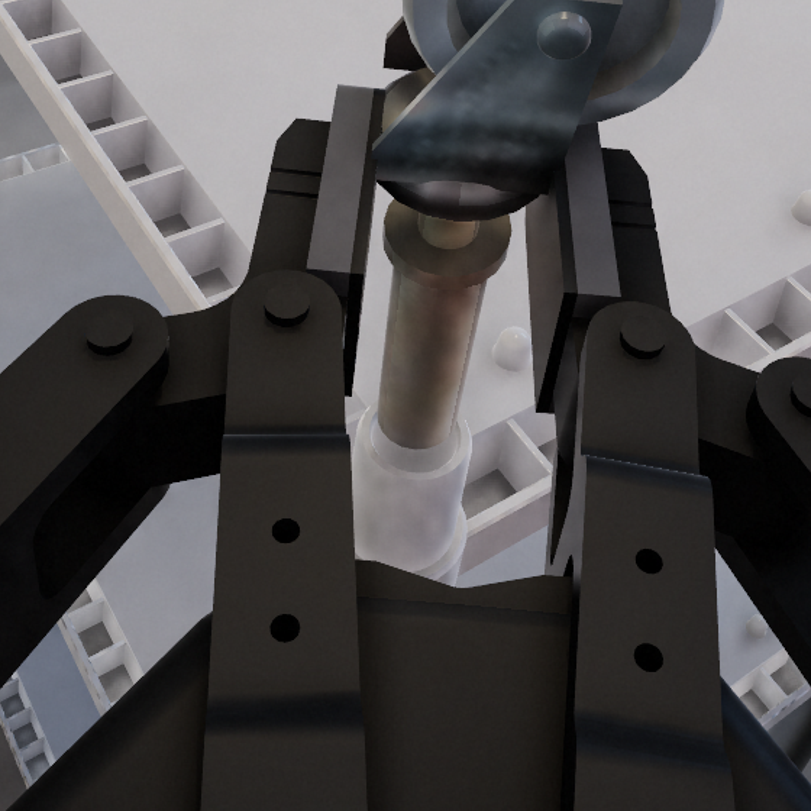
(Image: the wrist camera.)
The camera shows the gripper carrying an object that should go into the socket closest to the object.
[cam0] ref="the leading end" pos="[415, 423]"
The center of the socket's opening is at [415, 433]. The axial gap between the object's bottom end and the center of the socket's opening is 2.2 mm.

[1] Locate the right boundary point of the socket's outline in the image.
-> [459, 442]
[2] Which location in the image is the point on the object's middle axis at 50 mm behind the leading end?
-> [458, 236]
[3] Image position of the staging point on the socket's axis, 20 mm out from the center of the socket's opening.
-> [430, 356]
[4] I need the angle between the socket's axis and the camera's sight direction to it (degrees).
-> 37.9°
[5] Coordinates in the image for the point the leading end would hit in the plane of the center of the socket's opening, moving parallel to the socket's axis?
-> [414, 431]
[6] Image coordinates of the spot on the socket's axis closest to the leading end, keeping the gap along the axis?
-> [416, 425]
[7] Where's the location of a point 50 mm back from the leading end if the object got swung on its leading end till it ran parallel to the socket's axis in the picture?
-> [456, 210]
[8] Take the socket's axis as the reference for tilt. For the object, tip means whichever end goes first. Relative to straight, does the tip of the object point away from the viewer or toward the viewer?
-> away
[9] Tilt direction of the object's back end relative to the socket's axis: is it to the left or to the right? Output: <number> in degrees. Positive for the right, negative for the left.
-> 1.1
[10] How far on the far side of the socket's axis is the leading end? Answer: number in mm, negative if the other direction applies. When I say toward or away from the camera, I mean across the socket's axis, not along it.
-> 0
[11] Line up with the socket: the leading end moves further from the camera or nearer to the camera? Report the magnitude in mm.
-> 0 mm
